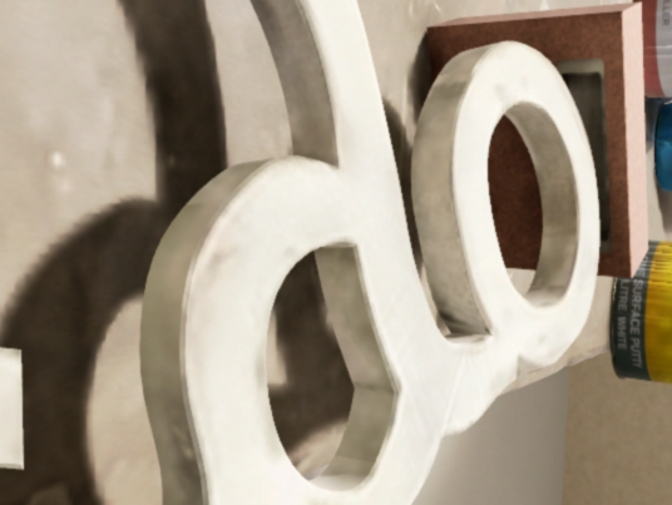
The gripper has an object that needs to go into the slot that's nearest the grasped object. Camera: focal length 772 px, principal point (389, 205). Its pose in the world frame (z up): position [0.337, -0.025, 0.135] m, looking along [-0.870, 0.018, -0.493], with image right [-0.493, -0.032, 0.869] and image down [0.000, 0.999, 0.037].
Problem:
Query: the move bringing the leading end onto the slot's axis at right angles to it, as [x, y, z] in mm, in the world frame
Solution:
[-2.0, 5.9, 2.2]
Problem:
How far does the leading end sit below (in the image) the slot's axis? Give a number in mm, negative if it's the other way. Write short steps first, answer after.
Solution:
Leading end at (572, 147), slot at (584, 159)
Gap along the axis ≈ 6.5 mm
Pushed straight in, it lands at (577, 142)
Its miss has a component of 15.5 px up in the image
Scale that way ≈ 2.67 px/mm
Offset = 15.5 / 2.67 = 5.8 mm
Answer: -5.8
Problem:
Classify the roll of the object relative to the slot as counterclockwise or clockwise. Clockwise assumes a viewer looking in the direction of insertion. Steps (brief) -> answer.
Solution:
Across its leading end, its midline runs from (564, 117) to (580, 176)
Matched to the slot, that would run from (569, 116) to (575, 176)
So it's rolled about 10° counterclockwise
Answer: counterclockwise
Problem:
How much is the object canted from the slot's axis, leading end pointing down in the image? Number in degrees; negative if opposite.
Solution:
-6
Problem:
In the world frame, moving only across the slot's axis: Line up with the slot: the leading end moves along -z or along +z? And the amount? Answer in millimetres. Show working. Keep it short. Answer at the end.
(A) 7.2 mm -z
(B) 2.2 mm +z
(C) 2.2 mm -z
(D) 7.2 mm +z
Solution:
Move right ≈ 3.1 mm, along [-0.05, 0.14, 0.99]
Move down in the image ≈ 5.8 mm, along [-0.32, 0.94, -0.15]
z: 3.1 × 0.99 + 5.8 × -0.15 = 2.2 mm
Answer: B
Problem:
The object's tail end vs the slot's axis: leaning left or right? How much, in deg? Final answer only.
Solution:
6° left
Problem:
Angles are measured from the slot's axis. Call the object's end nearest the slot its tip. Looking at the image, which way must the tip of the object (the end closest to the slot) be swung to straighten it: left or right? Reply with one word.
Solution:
left
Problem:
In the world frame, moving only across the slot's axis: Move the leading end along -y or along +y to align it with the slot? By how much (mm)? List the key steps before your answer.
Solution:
Move right ≈ 3.1 mm, along [-0.05, 0.14, 0.99]
Move down in the image ≈ 5.8 mm, along [-0.32, 0.94, -0.15]
y: 3.1 × 0.14 + 5.8 × 0.94 = 5.9 mm
Answer: 5.9 mm +y
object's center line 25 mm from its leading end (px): (542, 173)
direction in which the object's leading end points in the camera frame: [0.56, -0.40, 0.72]
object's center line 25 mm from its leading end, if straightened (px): (550, 166)
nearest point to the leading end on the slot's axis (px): (579, 164)
